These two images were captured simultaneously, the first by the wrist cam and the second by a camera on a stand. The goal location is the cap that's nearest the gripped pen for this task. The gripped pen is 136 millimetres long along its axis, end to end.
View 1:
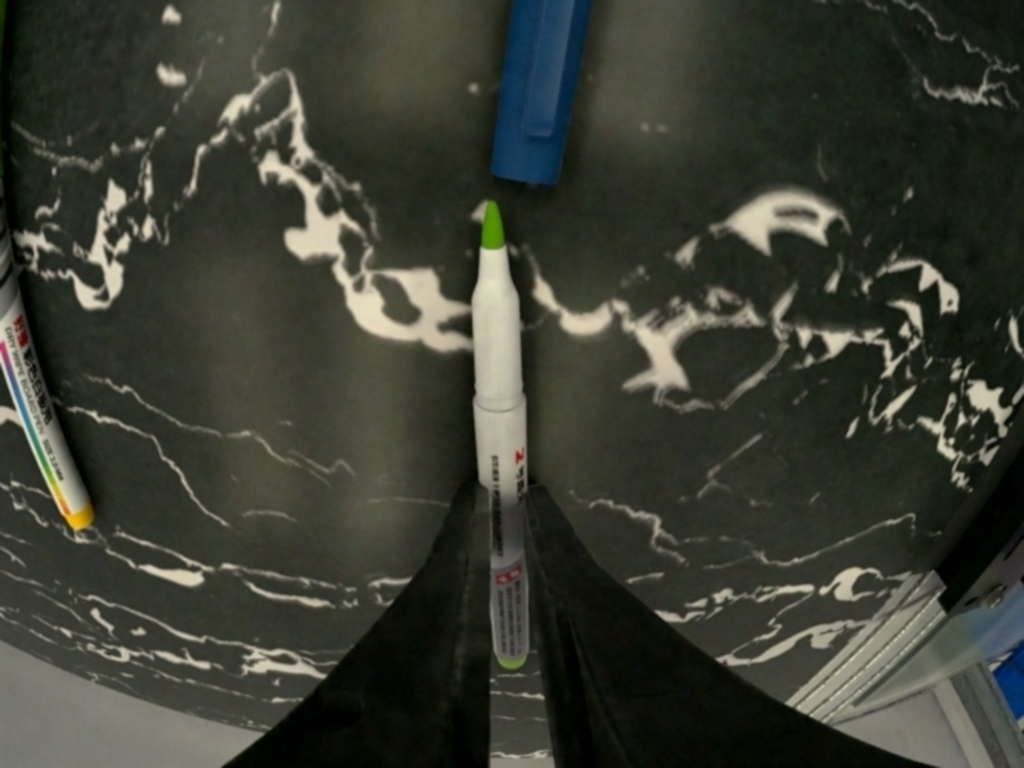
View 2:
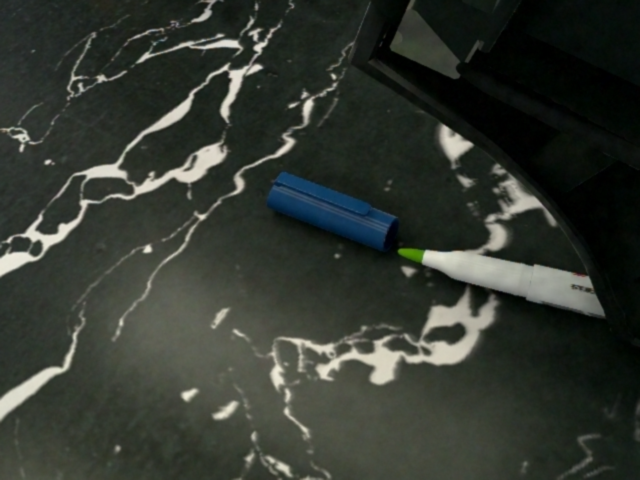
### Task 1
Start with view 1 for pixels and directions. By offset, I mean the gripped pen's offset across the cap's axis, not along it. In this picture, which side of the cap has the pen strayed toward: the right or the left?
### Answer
It has strayed toward the left.
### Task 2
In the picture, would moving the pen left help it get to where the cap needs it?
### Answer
No
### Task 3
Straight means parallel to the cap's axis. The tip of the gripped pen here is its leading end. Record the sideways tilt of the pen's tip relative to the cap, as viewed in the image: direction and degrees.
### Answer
Left, 10°
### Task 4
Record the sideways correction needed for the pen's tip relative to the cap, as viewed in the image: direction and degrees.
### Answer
Right, 10°
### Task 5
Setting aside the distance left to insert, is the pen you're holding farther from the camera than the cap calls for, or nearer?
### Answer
Nearer
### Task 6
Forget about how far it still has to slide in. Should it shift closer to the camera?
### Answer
No
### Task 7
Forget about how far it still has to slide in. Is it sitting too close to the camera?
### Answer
Yes
